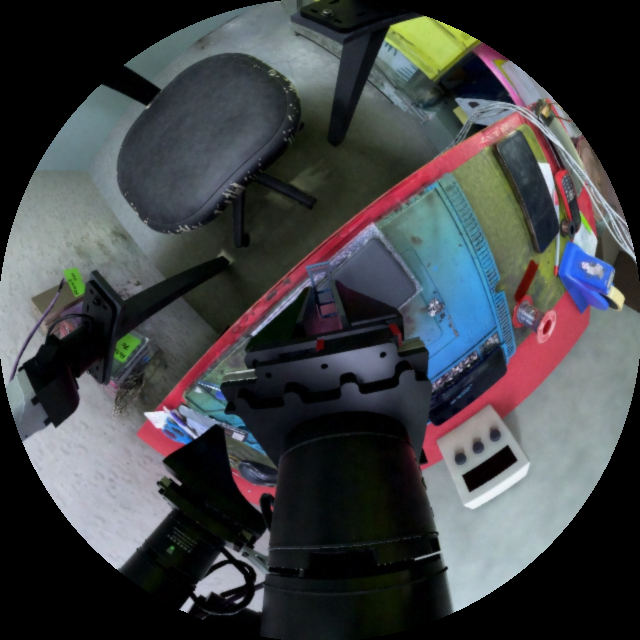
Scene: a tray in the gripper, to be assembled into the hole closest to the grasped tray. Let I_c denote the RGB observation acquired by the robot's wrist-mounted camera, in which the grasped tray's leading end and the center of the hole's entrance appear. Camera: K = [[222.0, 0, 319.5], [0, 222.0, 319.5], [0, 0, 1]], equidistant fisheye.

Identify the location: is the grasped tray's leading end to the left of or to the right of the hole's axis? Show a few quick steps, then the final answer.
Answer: Leading end at (329,316), hole at (331,315)
Gap along the axis ≈ 0.8 mm
Pushed straight in, it lands at (330,317)
Its miss has a component of 2.3 px to the left
Scale that way ≈ 1.29 px/mm
Offset = 2.3 / 1.29 = 1.8 mm
=> left

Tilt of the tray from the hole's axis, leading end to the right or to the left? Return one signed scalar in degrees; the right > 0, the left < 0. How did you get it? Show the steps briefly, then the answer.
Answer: Leading end at (329,316)
30 mm back along its center line: (321,279)
If it were straight, that would be at (317,280)
The difference has a component of 3.8 px to the right
At about 1.39 px/mm, that's 3.8 / 1.39 = 2.7 mm
Its rear end leans asin(2.7 / 30) = 5° that way, so its leading end points to the left
=> -5
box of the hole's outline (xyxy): [322, 311, 341, 319]
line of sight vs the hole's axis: 67°
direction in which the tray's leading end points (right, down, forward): [0.23, 0.87, 0.45]
